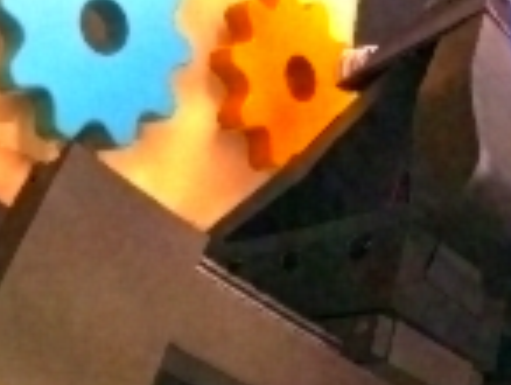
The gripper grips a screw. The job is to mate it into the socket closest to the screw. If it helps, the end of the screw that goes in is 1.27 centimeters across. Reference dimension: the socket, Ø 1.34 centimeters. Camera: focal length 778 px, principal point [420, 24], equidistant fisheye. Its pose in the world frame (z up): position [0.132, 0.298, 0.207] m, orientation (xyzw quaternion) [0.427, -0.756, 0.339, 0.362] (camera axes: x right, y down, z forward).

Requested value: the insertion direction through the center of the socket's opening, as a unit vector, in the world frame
[0.00, 0.00, -1.00]
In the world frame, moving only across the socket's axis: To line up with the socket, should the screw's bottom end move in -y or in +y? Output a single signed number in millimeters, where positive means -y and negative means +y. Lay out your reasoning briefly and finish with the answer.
Move down in the image ≈ -0.2 mm, along [-0.94, 0.34, 0.00]
Move away from the camera ≈ 0.1 mm, along [-0.34, -0.94, 0.00]
y: -0.2 × 0.34 + 0.1 × -0.94 = -0.2 mm
Answer: +0.2
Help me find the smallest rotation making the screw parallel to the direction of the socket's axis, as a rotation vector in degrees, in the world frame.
[18, -2, 0]
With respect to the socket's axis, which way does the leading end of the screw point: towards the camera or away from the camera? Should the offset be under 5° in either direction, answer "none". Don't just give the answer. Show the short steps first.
Leading end at [346, 69]
10 mm back along its center line: [370, 67]
If it were straight, that would be at [377, 62]
The difference has a component of 6.5 px towards the camera
At about 2.2 px/mm, that's 6.5 / 2.2 = 3.0 mm
Its rear end leans asin(3.0 / 10) = 17° that way, so its leading end points away from the camera
Answer: away
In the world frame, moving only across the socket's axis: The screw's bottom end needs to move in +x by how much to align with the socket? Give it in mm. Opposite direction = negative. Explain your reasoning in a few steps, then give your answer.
Move down in the image ≈ -0.2 mm, along [-0.94, 0.34, 0.00]
Move away from the camera ≈ 0.1 mm, along [-0.34, -0.94, 0.00]
x: -0.2 × -0.94 + 0.1 × -0.34 = 0.2 mm
Answer: +0.2
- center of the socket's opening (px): [301, 78]
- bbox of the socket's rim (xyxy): [285, 54, 316, 102]
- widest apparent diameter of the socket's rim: 49 px
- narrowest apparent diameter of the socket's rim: 31 px
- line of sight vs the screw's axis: 37°
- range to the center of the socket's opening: 21.7 cm
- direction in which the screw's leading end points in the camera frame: [-0.66, 0.10, 0.74]
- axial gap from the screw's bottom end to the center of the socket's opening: 16.1 mm
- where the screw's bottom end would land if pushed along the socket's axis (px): [301, 79]
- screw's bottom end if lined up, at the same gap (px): [346, 68]
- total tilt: 18°
